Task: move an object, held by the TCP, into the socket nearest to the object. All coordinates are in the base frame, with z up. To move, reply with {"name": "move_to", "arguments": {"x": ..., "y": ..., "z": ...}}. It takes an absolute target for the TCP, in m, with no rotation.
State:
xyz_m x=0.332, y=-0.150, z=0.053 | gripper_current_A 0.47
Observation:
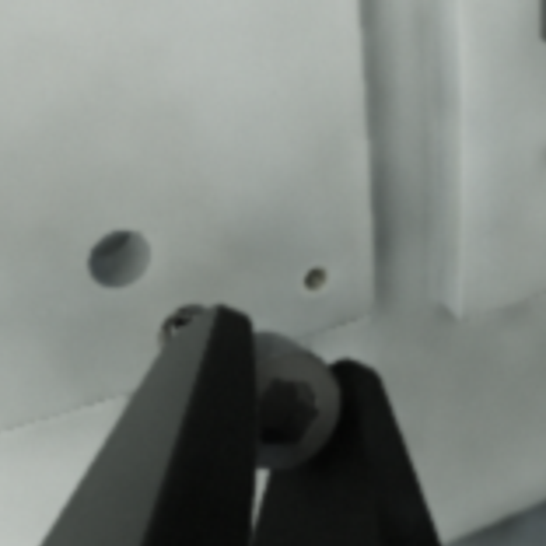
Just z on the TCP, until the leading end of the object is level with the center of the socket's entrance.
{"name": "move_to", "arguments": {"x": 0.332, "y": -0.150, "z": 0.032}}
